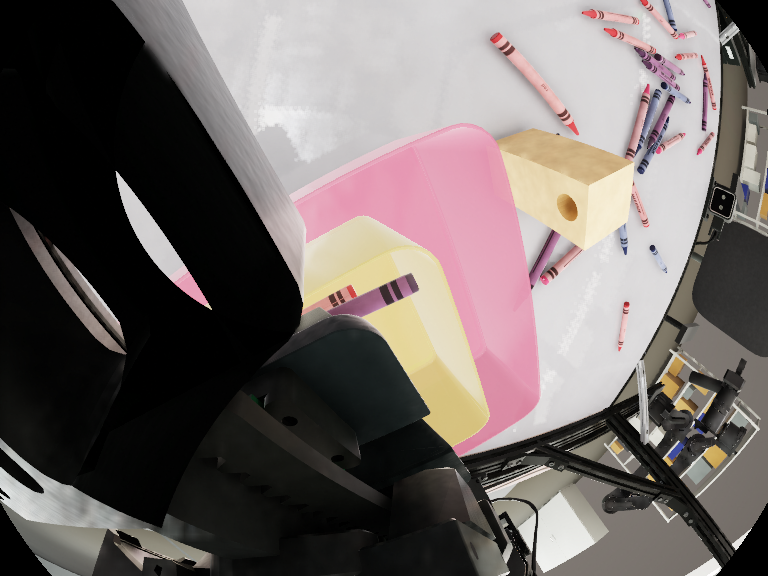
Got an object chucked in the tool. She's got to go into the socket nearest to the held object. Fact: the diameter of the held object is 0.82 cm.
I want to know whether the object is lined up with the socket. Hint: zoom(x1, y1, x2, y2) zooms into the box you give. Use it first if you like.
zoom(250, 100, 600, 450)
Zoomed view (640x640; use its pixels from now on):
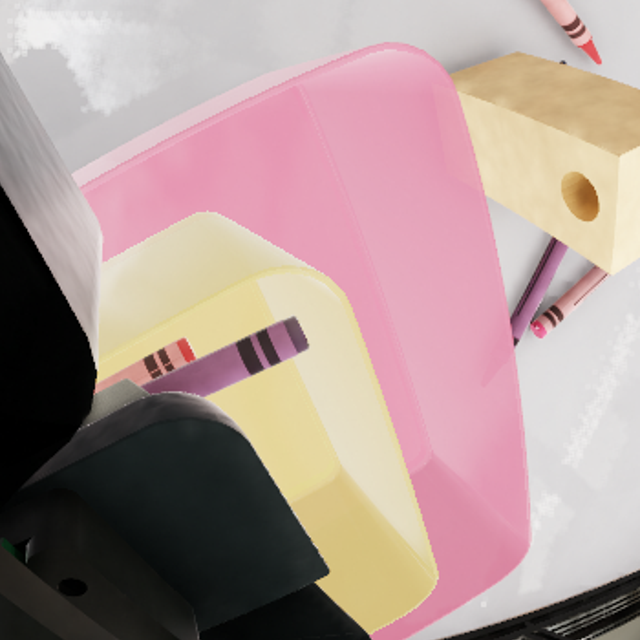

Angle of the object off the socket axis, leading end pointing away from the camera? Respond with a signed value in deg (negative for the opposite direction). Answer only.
-9

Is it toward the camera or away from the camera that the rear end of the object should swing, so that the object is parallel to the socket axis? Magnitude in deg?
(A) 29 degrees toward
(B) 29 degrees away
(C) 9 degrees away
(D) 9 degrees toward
D

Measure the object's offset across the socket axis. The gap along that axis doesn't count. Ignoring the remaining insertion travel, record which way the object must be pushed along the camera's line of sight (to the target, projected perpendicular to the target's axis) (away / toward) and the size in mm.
Toward, 3.8 mm

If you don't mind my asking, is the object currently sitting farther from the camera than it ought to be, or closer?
farther
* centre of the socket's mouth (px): (579, 196)
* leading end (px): (303, 331)
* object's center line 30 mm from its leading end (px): (177, 388)
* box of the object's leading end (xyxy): [295, 314, 311, 348]
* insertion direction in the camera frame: [0.89, -0.45, 0.04]
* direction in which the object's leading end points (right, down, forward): [0.90, -0.42, -0.11]

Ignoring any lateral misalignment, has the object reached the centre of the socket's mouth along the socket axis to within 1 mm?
no
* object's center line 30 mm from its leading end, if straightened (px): (176, 395)
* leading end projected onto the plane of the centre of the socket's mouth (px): (568, 193)
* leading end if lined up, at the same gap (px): (310, 338)
